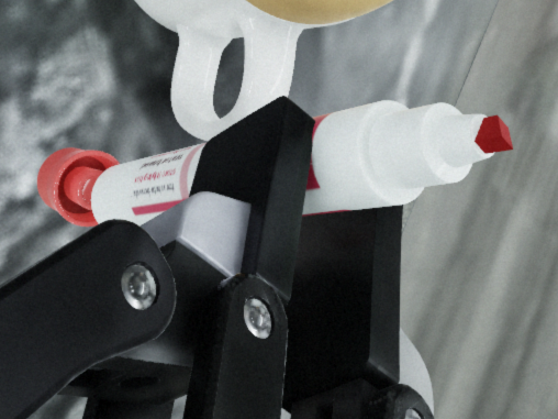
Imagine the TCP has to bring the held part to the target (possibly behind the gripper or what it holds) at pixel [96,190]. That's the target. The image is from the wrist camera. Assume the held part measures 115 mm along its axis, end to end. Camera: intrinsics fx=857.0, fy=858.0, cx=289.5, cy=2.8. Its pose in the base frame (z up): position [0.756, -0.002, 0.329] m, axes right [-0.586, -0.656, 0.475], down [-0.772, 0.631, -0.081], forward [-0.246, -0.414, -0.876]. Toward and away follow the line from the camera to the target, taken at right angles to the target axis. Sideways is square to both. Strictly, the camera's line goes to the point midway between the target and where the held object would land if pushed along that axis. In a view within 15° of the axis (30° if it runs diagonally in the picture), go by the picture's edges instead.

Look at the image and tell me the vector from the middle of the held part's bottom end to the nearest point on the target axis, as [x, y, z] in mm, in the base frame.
[5.0, 2.4, 0.0]
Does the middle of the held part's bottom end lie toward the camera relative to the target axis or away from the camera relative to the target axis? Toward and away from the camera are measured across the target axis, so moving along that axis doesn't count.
Away
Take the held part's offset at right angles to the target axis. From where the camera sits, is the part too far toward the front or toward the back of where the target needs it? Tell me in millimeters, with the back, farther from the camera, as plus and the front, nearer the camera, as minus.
+6 mm
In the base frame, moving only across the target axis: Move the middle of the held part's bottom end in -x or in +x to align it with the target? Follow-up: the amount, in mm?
+x, 5 mm
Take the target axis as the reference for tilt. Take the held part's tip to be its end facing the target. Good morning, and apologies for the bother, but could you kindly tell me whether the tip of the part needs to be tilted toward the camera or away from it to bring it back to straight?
Away
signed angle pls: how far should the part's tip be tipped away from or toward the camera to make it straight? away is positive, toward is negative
+6°
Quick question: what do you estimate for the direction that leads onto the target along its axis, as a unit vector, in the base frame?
[0.00, 0.00, -1.00]
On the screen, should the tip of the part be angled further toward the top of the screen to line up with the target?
Yes
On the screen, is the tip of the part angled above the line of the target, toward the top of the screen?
No
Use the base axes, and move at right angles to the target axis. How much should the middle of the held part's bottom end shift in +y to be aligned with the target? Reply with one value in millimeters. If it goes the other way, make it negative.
+2
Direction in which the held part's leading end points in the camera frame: [-0.63, 0.25, 0.74]
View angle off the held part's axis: 29°
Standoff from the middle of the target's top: 4 mm
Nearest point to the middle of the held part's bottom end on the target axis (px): (101, 192)
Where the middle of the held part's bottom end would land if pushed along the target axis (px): (116, 198)
